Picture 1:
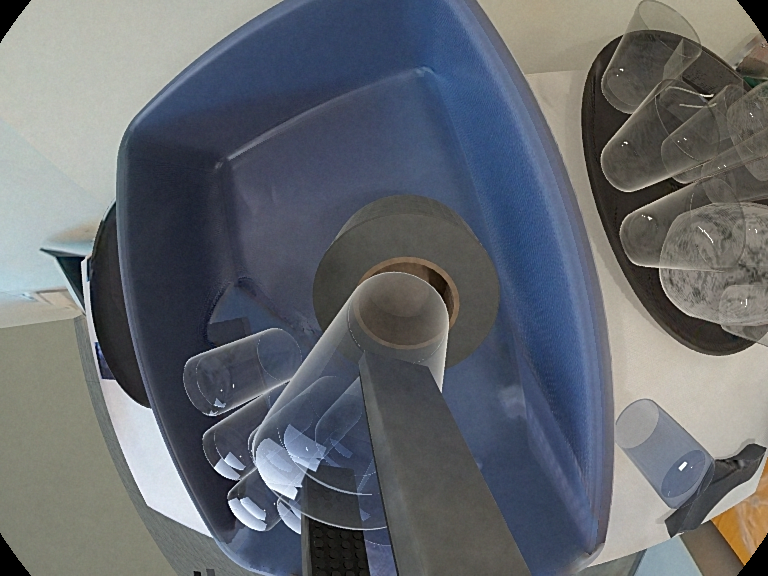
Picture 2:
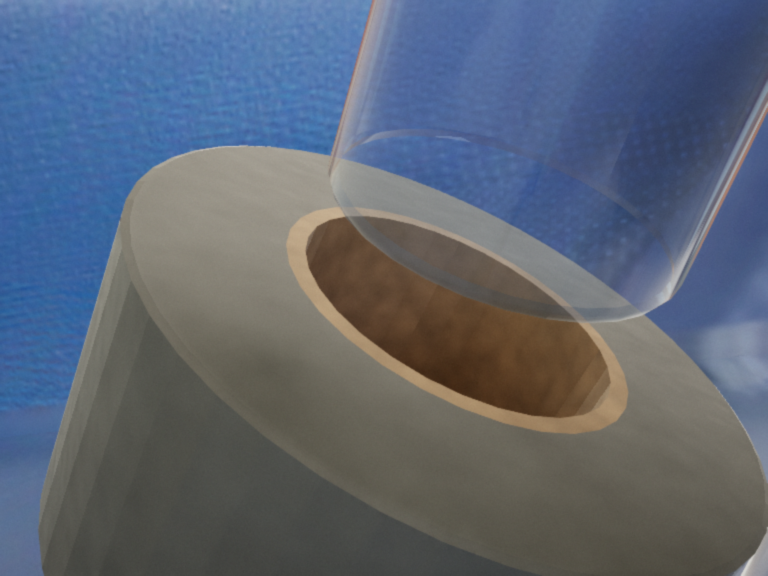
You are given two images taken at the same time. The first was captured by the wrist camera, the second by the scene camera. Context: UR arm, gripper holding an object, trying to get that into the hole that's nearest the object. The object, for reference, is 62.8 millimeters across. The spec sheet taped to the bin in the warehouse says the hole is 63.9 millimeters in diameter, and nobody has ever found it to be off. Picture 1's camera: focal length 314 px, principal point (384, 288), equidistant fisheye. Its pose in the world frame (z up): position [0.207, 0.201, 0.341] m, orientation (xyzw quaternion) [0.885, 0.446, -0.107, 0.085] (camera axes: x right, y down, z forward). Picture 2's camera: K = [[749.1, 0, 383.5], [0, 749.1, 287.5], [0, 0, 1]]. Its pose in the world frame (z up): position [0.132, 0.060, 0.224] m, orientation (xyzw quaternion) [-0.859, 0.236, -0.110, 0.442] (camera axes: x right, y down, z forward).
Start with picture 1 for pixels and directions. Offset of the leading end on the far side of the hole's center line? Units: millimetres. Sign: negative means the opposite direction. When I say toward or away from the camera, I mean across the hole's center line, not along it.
-2.0
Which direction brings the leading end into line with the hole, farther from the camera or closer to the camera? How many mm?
2.0 mm farther
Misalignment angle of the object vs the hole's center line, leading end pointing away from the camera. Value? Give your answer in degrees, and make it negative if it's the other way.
9
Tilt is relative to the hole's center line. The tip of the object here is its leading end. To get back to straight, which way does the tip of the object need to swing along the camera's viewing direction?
Toward the camera
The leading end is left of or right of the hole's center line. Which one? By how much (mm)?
5.8 mm left
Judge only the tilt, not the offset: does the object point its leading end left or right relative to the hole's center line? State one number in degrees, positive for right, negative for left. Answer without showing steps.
7
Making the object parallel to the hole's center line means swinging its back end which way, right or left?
right
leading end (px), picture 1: (396, 321)
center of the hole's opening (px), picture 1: (406, 307)
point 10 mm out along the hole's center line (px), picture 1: (406, 314)
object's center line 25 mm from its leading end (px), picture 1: (389, 340)
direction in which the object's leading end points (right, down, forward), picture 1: [0.19, -0.30, 0.93]
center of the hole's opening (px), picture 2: (461, 303)
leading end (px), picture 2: (502, 214)
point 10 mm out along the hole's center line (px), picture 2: (484, 260)
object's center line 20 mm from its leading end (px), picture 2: (543, 106)
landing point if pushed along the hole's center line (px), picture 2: (449, 311)
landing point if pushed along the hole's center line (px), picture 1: (397, 304)
